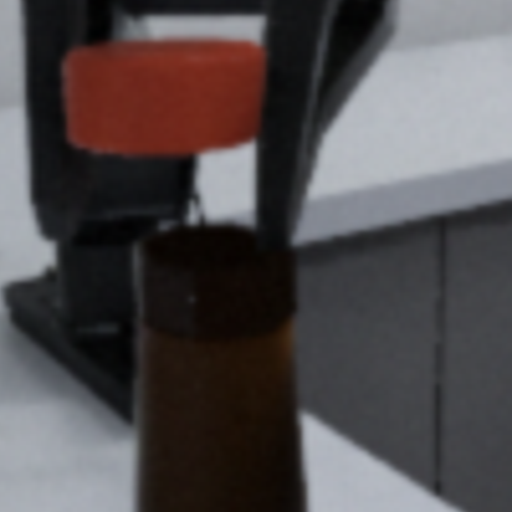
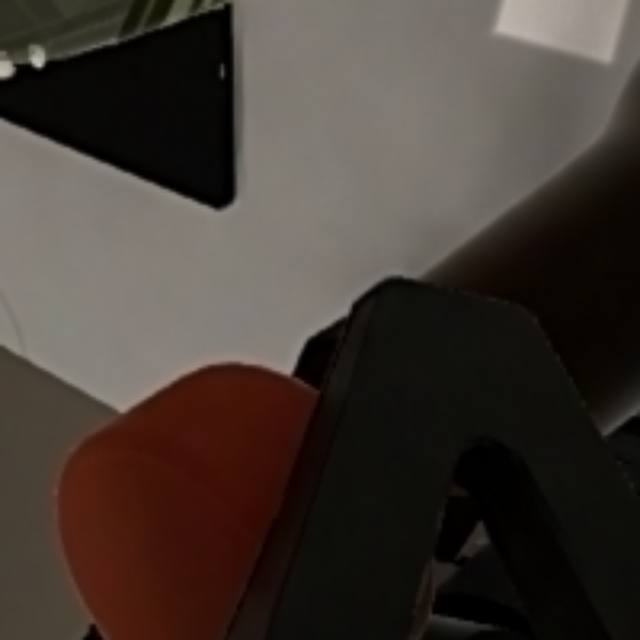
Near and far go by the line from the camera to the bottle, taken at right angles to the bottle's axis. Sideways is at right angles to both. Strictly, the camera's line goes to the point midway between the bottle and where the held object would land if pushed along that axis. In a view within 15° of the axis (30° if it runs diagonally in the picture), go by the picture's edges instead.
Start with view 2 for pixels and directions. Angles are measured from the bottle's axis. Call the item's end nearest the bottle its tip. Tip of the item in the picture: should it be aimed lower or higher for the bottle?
lower
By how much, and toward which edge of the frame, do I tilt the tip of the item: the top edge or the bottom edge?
2° toward the bottom edge
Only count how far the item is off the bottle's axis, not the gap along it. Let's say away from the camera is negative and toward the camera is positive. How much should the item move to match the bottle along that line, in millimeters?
-6.8 mm
